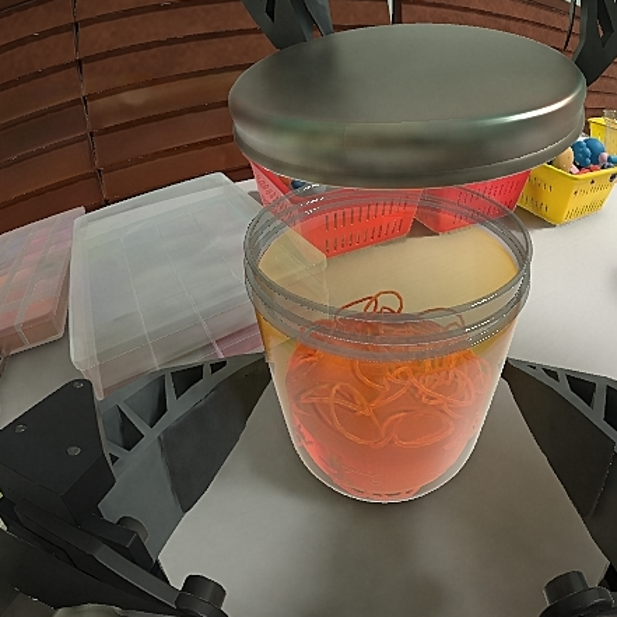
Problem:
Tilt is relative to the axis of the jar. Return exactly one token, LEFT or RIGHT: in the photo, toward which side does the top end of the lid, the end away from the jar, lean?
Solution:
LEFT
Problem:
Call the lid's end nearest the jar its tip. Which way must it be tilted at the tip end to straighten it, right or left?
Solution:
left
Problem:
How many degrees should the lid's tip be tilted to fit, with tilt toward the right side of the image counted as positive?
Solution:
-5°
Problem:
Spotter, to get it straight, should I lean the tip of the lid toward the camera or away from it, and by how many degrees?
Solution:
Toward the camera, 13°
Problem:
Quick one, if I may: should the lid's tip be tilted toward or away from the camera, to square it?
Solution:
Toward
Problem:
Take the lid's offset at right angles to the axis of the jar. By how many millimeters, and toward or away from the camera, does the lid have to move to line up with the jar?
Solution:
2.2 mm away from the camera.
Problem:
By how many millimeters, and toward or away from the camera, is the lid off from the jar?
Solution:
2.2 mm toward the camera.
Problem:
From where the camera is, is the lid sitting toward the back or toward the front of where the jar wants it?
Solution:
front
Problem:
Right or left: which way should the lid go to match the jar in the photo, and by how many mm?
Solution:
Left, 3.7 mm
